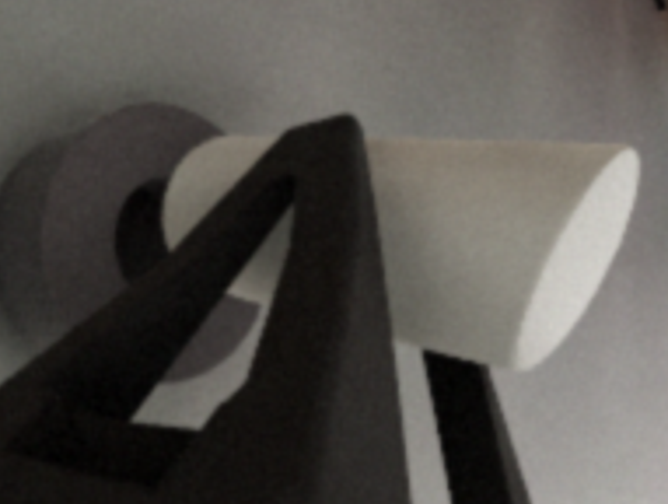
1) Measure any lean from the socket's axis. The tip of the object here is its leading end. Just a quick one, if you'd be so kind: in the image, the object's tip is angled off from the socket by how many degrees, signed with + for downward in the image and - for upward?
-10°
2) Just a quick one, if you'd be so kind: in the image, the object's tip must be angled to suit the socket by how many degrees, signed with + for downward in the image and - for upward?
+10°
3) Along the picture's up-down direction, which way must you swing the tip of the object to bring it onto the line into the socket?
Downward
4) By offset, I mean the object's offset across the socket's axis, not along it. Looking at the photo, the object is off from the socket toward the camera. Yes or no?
Yes
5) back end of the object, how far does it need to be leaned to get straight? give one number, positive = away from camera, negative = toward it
+4°
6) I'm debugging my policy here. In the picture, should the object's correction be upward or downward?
Downward
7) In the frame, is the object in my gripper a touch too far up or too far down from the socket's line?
up
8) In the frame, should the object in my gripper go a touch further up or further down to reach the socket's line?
down
